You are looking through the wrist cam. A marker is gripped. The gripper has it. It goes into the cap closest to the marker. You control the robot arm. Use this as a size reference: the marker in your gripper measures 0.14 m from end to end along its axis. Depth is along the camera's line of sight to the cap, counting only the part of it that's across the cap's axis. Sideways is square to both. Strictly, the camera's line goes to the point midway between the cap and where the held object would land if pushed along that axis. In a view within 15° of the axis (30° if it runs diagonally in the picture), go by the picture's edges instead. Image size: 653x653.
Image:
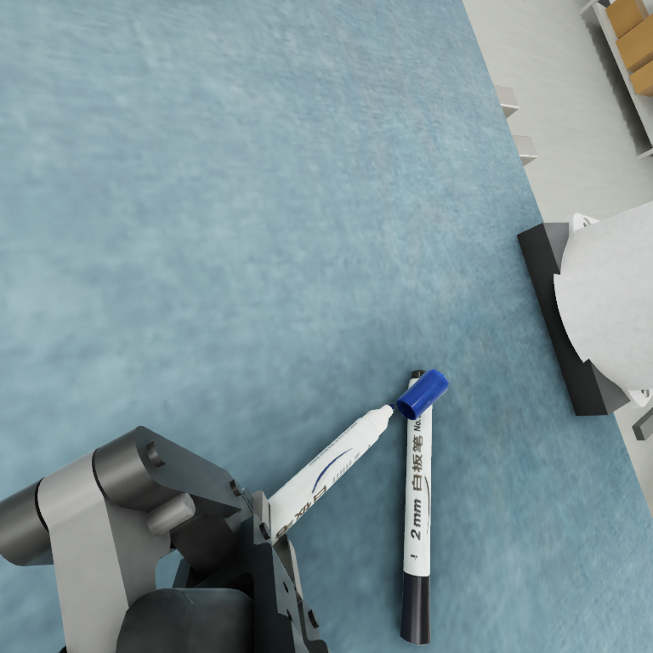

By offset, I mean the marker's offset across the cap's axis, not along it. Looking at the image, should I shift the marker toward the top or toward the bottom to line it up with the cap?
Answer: Shift it toward the bottom of the image.

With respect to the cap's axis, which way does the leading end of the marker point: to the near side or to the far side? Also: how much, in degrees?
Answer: 16° to the far side

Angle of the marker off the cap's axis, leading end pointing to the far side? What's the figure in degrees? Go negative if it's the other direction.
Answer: 16
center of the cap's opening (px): (406, 410)
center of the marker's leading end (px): (393, 404)
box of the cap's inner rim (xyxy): [397, 401, 415, 419]
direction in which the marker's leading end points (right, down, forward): [0.65, -0.38, 0.66]
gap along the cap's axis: 2.4 mm
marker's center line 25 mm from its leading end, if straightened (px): (364, 432)
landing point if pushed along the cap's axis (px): (396, 402)
